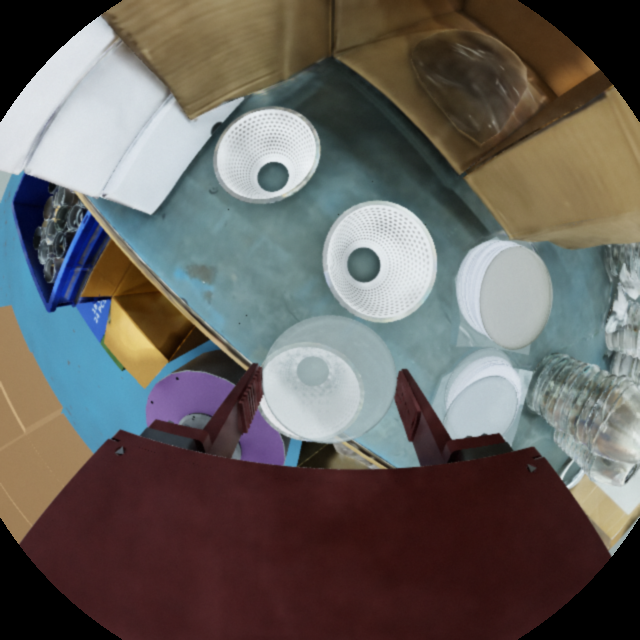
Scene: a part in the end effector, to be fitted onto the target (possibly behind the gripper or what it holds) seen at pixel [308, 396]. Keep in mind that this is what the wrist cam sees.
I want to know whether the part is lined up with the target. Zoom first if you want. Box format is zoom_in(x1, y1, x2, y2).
zoom_in(210, 270, 450, 510)
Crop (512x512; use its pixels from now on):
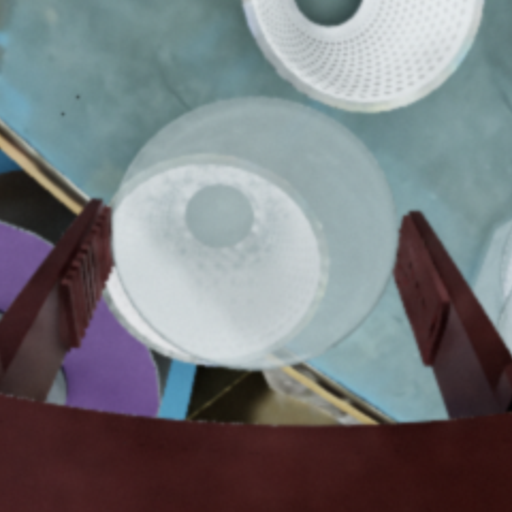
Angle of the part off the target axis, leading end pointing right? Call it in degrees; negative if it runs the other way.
+1
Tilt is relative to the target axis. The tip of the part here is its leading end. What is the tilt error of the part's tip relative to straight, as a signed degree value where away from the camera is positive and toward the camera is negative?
+6°
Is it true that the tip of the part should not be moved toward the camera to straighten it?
No
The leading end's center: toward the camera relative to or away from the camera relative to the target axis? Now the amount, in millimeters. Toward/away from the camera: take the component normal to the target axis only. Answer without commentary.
Toward, 16.3 mm
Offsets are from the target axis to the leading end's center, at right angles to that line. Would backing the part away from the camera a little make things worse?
No
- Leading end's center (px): (254, 241)
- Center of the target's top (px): (209, 269)
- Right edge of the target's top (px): (328, 281)
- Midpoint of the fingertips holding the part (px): (254, 241)
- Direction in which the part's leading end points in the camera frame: [0.04, -0.06, 1.00]
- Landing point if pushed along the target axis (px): (254, 228)
